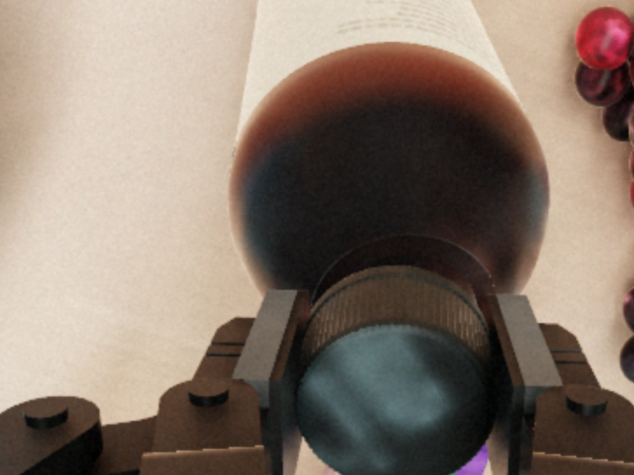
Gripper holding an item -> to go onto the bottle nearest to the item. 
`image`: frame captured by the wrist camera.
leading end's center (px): (395,349)
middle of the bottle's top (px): (404,315)
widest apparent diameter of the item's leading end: 189 px
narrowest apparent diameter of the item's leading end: 162 px
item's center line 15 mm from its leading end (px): (395,402)
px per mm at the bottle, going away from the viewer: 4.7
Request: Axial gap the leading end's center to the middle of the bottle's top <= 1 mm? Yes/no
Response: no
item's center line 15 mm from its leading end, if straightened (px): (403,412)
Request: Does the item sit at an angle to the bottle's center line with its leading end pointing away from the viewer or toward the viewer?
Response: away
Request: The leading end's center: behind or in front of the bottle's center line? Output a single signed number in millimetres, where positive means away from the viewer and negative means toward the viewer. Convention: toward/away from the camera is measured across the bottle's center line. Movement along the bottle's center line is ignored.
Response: -0.3
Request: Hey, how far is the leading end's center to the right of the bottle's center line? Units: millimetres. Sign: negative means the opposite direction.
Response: -2.2
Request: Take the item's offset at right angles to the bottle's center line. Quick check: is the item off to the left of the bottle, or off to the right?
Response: It's off to the left.
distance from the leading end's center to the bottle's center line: 2.2 mm
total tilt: 9 deg
